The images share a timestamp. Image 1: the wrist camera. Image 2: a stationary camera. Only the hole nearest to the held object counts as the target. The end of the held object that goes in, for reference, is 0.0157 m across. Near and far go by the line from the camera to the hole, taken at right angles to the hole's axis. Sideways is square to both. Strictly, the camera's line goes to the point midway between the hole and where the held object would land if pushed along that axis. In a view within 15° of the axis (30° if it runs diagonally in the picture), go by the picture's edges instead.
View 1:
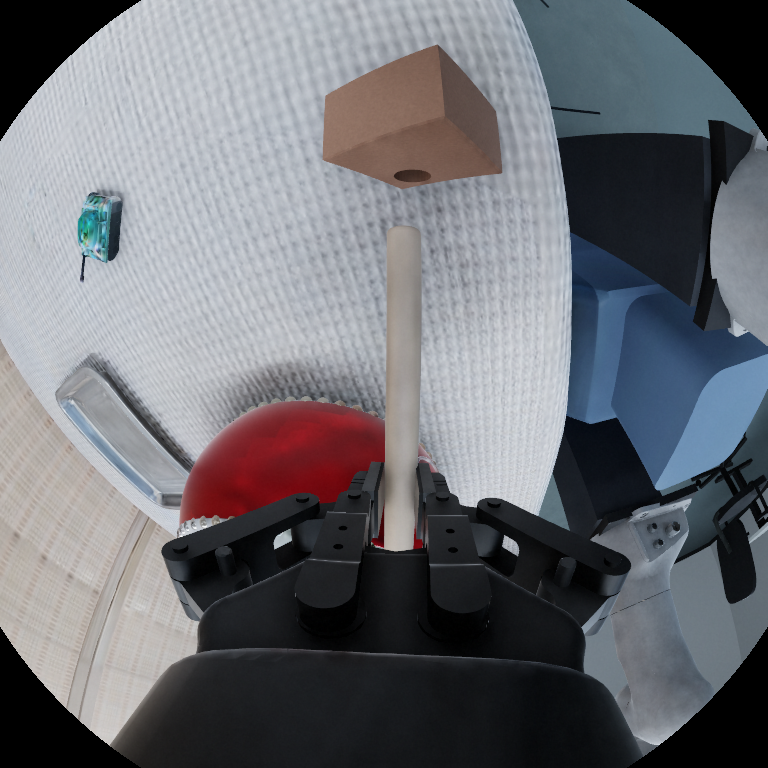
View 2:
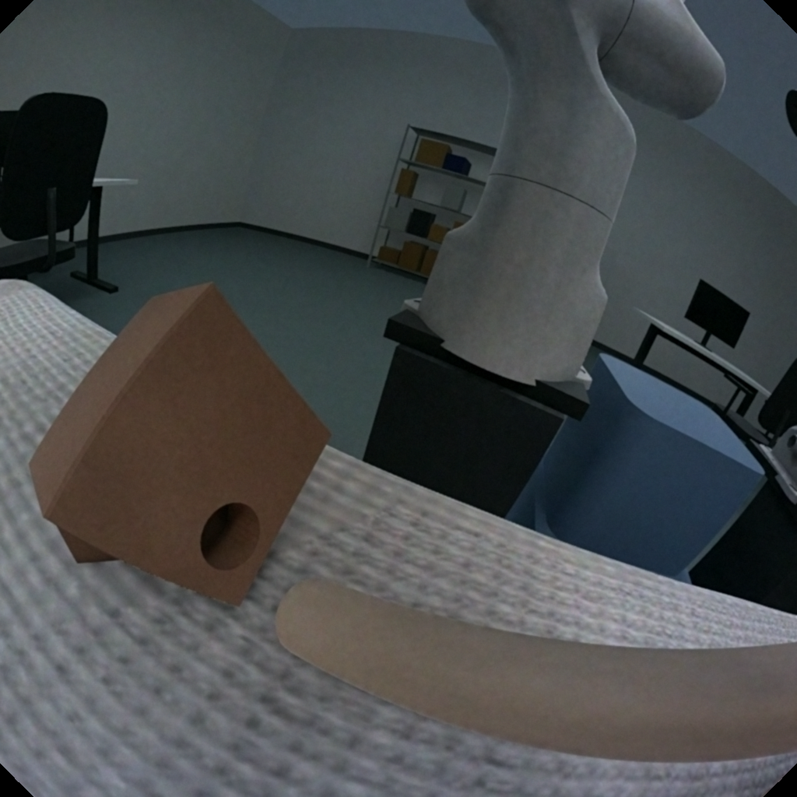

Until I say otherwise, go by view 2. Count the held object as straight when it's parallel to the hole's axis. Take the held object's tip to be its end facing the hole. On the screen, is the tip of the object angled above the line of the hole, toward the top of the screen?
No

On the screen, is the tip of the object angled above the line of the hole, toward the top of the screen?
No

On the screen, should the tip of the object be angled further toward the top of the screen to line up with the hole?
Yes

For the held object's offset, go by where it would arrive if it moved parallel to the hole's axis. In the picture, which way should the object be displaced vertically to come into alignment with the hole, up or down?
Up

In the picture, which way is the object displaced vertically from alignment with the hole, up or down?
Down

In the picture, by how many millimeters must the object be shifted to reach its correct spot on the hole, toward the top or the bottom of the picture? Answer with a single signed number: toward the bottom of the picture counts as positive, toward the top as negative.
-5.6 mm

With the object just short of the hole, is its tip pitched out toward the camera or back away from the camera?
Back away from the camera

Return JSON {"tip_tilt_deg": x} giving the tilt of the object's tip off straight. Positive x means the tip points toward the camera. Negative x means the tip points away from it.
{"tip_tilt_deg": -8}
